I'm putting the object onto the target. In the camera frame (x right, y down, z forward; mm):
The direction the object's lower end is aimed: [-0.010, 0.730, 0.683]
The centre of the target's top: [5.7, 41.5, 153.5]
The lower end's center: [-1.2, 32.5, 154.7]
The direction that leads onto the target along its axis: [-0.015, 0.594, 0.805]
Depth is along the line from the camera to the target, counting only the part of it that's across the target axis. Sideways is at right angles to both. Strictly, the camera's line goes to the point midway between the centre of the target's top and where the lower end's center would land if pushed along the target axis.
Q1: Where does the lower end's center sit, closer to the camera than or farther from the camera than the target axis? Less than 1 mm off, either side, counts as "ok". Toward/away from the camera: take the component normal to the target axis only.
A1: Farther
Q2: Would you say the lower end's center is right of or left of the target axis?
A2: Left
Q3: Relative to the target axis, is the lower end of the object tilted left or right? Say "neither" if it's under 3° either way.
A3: neither
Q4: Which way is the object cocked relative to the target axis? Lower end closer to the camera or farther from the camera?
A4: Closer
